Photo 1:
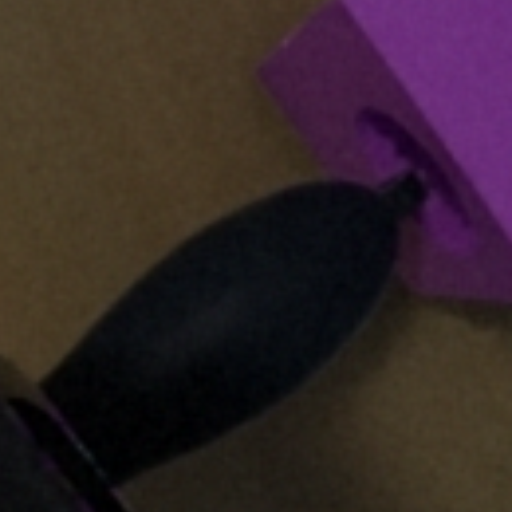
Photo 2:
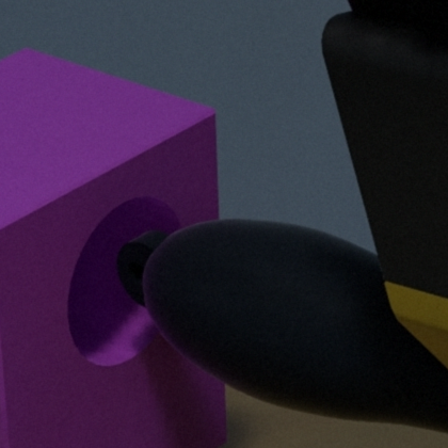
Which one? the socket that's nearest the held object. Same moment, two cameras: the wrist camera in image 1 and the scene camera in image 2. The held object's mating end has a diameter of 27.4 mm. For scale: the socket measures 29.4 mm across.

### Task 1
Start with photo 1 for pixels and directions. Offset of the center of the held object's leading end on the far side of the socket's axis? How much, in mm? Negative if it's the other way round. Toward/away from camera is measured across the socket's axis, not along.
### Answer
-4
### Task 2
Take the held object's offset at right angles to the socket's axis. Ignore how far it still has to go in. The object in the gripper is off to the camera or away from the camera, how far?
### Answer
To the camera, 4 mm.
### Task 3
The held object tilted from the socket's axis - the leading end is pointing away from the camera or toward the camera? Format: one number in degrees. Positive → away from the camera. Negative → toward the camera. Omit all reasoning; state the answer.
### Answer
+3
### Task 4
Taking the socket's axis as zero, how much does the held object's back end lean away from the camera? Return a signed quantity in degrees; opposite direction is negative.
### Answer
-3
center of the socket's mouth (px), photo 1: (414,182)
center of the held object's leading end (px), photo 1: (418,180)
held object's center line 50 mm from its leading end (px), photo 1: (158,376)
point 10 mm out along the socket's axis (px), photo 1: (366,219)
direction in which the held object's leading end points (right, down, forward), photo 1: [0.80, -0.57, 0.20]
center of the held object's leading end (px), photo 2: (126,260)
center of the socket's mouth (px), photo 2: (127,281)
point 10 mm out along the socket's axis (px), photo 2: (173,299)
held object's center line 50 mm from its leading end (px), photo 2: (366,341)
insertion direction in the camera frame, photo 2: [-0.75, -0.30, 0.59]
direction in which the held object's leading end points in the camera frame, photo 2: [-0.74, -0.26, 0.62]
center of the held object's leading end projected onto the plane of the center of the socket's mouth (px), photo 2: (123,259)
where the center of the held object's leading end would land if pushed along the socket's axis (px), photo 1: (421,177)
